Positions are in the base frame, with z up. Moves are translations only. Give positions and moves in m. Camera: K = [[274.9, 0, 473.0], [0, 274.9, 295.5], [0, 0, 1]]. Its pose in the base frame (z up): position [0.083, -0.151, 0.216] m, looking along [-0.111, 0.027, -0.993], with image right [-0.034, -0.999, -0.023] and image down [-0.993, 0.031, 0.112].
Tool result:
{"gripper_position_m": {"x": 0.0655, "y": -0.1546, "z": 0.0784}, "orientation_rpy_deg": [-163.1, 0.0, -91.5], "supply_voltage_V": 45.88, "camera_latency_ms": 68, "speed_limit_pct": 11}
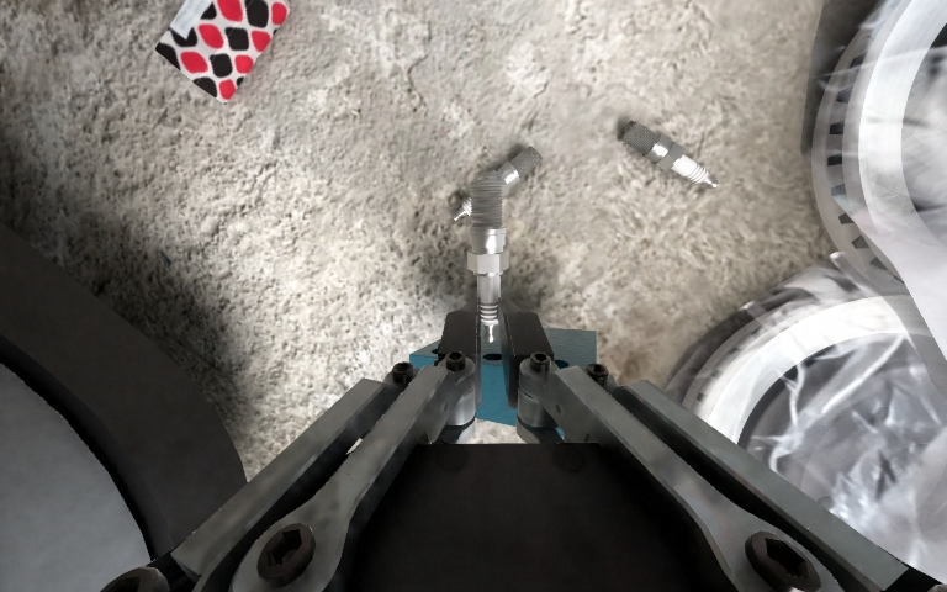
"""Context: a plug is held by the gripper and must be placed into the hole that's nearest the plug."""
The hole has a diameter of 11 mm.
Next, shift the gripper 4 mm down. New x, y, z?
{"x": 0.0655, "y": -0.1546, "z": 0.0744}
